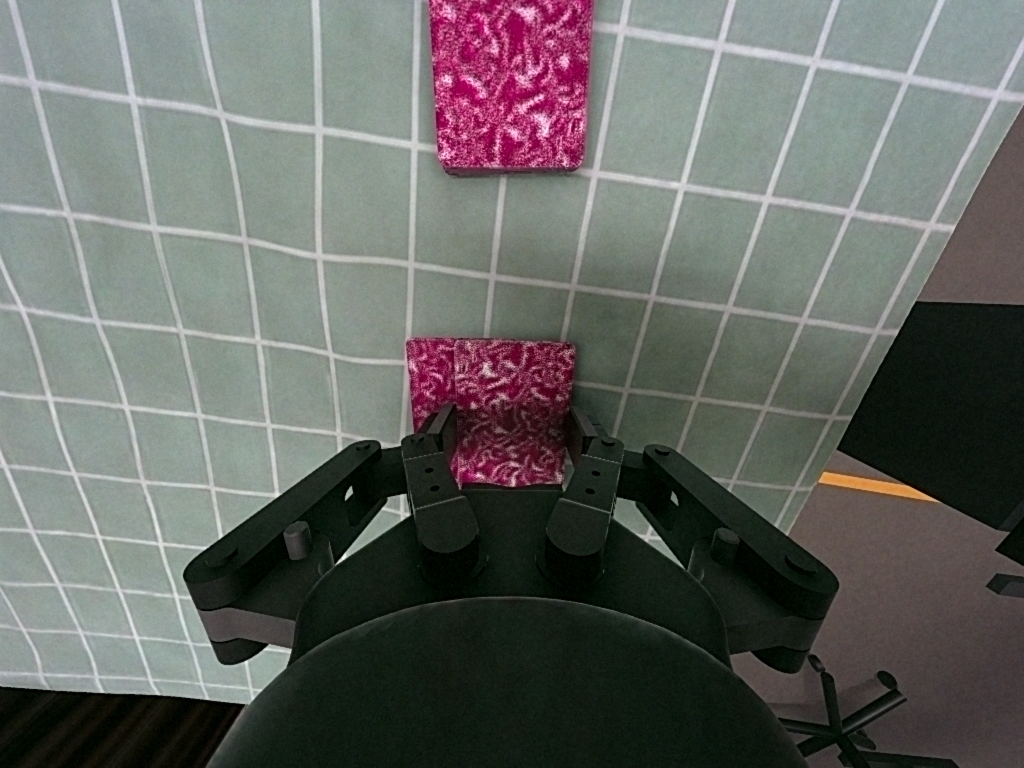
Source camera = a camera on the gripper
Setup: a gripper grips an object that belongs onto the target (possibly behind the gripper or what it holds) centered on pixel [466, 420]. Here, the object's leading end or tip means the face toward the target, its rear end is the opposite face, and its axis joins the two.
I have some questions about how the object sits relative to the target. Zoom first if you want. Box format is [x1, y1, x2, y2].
[350, 280, 730, 660]
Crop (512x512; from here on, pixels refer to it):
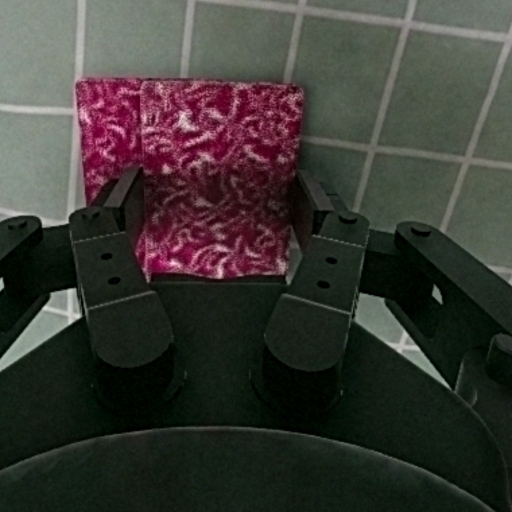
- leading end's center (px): (218, 193)
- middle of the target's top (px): (156, 189)
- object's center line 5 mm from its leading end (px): (218, 198)
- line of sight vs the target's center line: 26.3 degrees
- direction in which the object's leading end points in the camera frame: [0.00, -0.29, 0.96]
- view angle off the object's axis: 24.6 degrees
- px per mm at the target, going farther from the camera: 2.3
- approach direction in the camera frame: [0.00, -0.31, 0.95]
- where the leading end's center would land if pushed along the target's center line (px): (218, 189)
